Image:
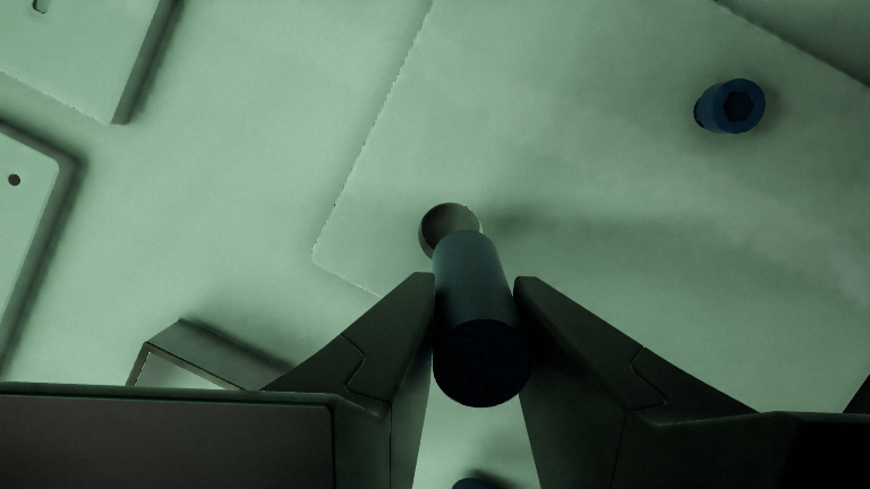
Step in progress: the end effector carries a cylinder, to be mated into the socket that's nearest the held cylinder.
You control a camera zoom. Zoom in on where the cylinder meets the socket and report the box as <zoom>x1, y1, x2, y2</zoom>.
<zoom>330, 170, 580, 420</zoom>
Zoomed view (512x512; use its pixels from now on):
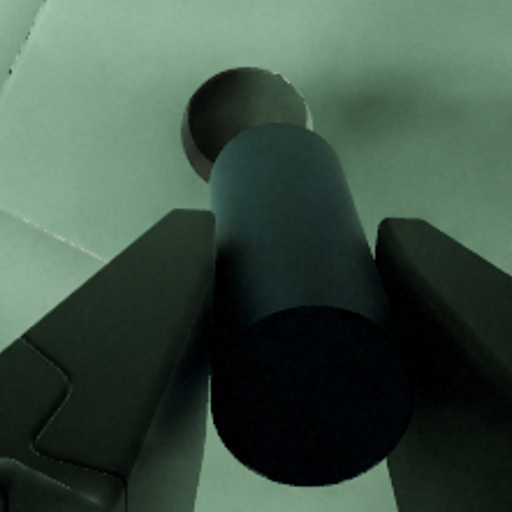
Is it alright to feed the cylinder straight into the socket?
Not yet. Tilt the cylinder's rear end 2° left and 8° up in the image, pivoting on its leading end. Shift the cylinder 3.6 mm left and 3.5 mm up in the image. Then guide it straight in.
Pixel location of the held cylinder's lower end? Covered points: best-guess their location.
(277, 186)
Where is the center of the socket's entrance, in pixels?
(247, 132)
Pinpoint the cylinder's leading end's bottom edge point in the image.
(275, 249)
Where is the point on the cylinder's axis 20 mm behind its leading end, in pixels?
(288, 253)
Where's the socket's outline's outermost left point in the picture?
(181, 131)
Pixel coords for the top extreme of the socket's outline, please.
(247, 67)
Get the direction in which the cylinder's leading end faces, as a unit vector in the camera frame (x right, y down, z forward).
[-0.01, -0.31, 0.95]
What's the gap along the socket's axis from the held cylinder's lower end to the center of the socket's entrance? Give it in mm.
Hard to tell when looking along the axis: about 8 to 24 mm. A look from the side would help.
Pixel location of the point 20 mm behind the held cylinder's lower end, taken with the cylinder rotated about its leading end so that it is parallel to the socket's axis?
(281, 228)
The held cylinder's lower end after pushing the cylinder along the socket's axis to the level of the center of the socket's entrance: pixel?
(274, 159)
